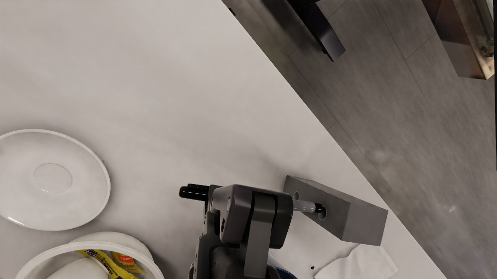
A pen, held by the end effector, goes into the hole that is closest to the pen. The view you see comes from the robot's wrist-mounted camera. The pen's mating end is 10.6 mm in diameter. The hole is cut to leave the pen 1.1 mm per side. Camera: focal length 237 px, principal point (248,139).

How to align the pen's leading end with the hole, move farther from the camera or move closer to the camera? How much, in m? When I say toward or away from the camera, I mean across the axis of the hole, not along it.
0.0019 m closer
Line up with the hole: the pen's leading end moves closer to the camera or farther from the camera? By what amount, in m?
0.0019 m closer
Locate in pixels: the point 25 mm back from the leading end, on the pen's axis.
(299,205)
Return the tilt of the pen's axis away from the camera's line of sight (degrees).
52
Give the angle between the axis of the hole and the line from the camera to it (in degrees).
54
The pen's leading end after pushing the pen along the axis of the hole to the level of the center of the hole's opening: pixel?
(321,208)
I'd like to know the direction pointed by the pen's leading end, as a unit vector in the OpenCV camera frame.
[0.92, 0.20, 0.34]
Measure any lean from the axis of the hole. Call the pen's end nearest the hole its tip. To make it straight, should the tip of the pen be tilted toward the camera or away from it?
The tip should be tilted 3° toward the camera.
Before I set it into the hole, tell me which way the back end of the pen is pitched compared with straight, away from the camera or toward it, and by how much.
Toward the camera by 3°
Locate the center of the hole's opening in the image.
(322,213)
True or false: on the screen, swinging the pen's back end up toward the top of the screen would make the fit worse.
False
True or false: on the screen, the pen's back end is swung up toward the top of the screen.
False
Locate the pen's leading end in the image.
(320,208)
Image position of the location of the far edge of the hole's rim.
(318,212)
